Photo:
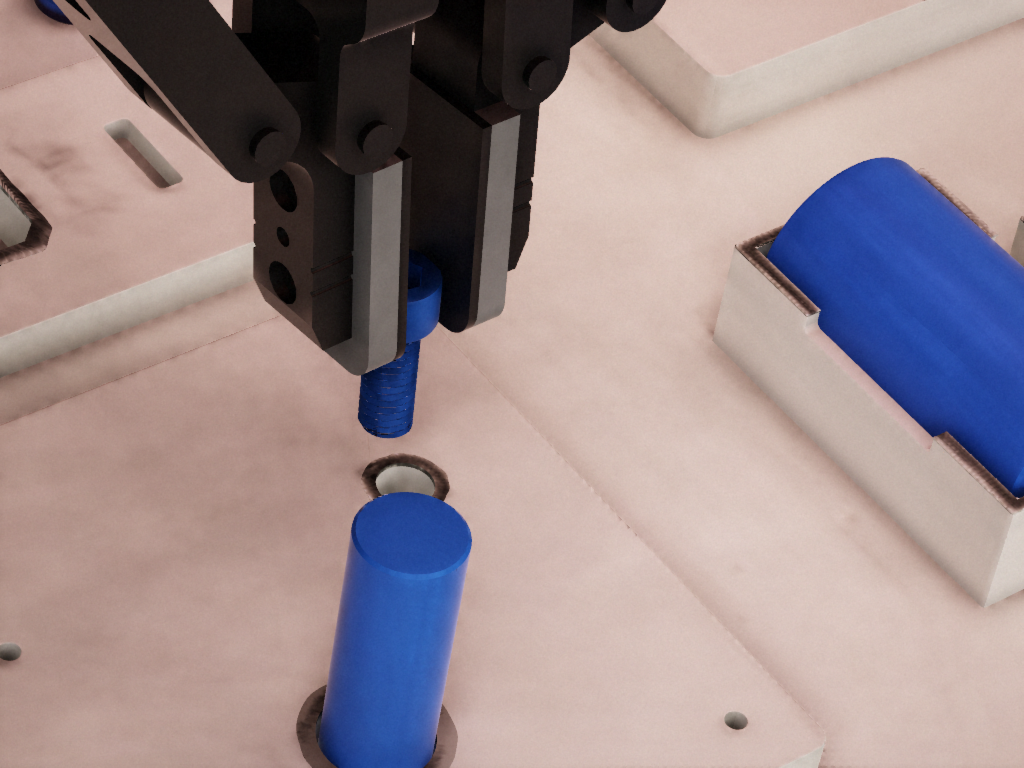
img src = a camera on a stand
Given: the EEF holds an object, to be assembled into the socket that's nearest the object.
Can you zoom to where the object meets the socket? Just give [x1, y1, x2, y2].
[300, 320, 500, 520]
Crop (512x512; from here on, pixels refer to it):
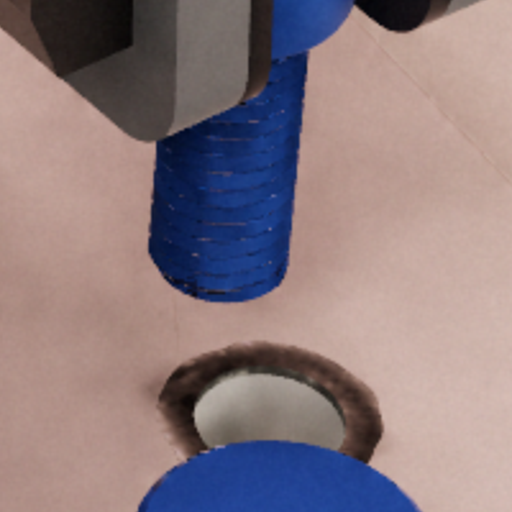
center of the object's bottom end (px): [217, 257]
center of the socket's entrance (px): [270, 419]
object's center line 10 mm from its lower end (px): [229, 126]
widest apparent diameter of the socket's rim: 153 px
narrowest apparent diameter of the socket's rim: 108 px
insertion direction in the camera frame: [-0.14, 0.72, 0.68]
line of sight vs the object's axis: 48°
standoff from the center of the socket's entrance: 6.8 mm
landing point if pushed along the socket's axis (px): [204, 339]
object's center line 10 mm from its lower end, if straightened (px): [238, 132]

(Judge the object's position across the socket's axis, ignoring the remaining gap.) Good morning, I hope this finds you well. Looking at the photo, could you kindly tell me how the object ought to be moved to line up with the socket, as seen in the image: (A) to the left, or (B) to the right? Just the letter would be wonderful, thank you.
B

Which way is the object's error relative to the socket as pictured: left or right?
Left

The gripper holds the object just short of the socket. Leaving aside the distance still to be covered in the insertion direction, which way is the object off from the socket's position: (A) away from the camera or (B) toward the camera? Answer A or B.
A

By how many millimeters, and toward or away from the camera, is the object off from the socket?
5.6 mm away from the camera.

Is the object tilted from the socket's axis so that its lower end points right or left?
right

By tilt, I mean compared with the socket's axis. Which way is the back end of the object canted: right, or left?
It's canted left.
